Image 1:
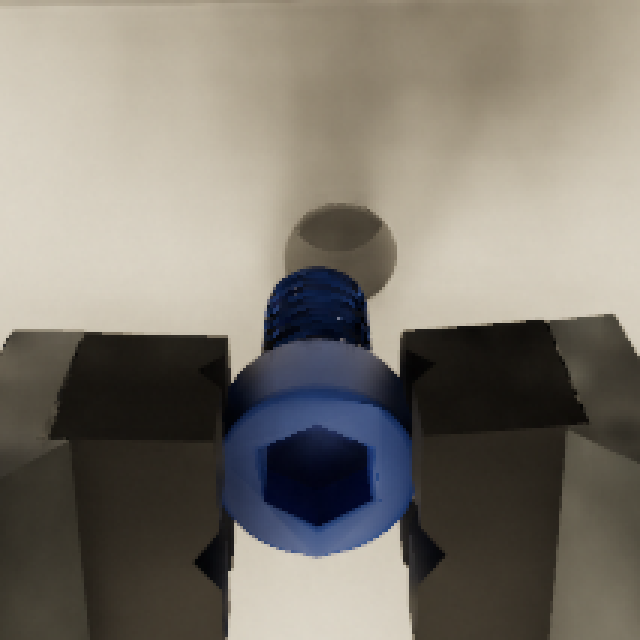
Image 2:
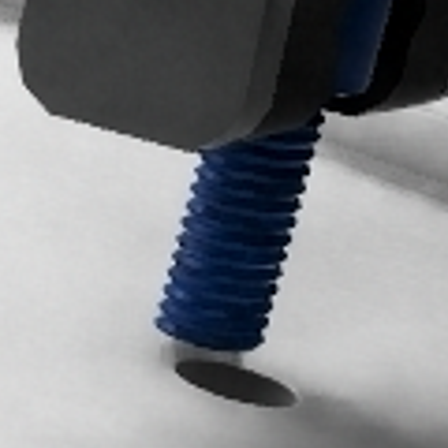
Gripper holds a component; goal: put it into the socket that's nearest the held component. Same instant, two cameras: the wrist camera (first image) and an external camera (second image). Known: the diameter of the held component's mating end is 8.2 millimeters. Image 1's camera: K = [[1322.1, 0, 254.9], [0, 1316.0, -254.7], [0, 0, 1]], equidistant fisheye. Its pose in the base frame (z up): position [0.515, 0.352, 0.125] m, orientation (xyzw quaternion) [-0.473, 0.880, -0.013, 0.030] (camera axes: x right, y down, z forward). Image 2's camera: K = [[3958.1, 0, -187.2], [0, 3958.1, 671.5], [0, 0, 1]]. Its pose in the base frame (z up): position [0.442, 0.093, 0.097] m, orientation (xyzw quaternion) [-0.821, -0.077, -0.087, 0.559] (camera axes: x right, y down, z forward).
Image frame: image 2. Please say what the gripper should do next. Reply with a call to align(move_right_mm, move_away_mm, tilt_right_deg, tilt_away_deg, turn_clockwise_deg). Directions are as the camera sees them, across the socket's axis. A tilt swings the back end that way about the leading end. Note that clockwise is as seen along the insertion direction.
align(3.0, -3.6, 1, 0, 0)
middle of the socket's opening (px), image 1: [341, 255]
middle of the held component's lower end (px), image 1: [316, 310]
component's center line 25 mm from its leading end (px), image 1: [316, 451]
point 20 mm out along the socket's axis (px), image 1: [347, 349]
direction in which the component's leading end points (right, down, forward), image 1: [0.04, 0.04, 1.00]
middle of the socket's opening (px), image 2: [236, 382]
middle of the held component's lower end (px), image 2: [207, 335]
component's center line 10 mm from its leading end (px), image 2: [242, 206]
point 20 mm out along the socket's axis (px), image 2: [311, 120]
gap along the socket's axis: 2 mm
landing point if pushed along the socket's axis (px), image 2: [200, 359]
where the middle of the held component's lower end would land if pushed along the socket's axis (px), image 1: [316, 302]
